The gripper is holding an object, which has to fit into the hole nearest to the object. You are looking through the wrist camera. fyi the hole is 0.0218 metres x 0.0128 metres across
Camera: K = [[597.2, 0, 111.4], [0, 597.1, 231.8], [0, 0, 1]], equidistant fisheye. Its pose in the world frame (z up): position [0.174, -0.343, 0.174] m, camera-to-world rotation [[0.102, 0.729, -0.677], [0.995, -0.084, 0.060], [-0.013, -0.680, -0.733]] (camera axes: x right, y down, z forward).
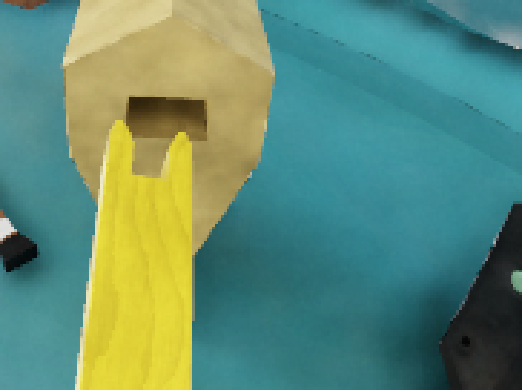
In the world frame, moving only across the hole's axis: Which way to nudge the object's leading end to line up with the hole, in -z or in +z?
-z
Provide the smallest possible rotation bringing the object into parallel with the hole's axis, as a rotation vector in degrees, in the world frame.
[-1, -6, 0]
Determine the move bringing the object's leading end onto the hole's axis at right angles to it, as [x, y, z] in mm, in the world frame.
[0.8, 4.1, -7.5]
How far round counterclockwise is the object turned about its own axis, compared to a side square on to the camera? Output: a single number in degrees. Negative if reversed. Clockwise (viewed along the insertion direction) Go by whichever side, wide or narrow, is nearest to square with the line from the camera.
-9
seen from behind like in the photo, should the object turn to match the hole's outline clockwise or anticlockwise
anticlockwise
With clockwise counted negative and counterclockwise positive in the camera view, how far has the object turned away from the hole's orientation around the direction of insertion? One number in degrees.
-10°
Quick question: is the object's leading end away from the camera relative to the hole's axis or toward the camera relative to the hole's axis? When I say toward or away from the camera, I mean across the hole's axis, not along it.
toward
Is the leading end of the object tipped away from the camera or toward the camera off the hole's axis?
toward
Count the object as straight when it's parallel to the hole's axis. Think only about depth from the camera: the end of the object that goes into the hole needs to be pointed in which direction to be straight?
Away from the camera
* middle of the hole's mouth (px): (166, 118)
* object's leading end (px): (148, 136)
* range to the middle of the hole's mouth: 15.2 cm
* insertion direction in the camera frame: [0.08, -0.73, 0.68]
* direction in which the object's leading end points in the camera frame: [0.08, -0.80, 0.60]
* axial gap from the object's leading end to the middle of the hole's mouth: 17 mm
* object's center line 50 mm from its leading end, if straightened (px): (135, 323)
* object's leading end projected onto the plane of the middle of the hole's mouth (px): (150, 93)
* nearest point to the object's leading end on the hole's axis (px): (165, 162)
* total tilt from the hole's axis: 6 degrees
